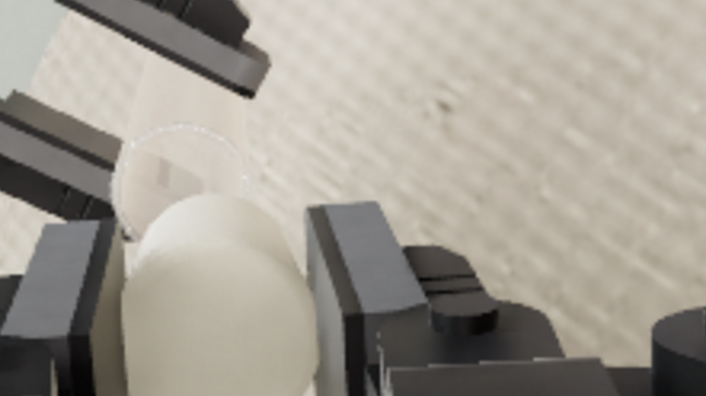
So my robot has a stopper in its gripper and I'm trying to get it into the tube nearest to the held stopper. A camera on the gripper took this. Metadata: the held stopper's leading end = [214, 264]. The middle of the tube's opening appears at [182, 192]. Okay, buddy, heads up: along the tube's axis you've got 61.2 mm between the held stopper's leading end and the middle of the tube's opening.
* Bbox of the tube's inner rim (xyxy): [120, 132, 243, 251]
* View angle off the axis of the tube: 13°
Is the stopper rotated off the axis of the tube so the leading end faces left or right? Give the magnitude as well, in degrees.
Left, 1°
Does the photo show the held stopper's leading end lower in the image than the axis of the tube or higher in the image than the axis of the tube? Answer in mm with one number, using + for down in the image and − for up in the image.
-5.7
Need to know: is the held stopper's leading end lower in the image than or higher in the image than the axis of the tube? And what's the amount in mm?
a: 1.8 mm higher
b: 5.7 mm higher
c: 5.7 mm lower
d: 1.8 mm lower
b
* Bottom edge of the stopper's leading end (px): [216, 337]
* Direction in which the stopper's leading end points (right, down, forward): [-0.12, -0.21, 0.97]
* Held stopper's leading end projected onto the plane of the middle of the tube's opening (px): [216, 153]
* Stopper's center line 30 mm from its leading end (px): [217, 344]
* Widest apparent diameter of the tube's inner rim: 123 px
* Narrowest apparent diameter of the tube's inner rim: 118 px
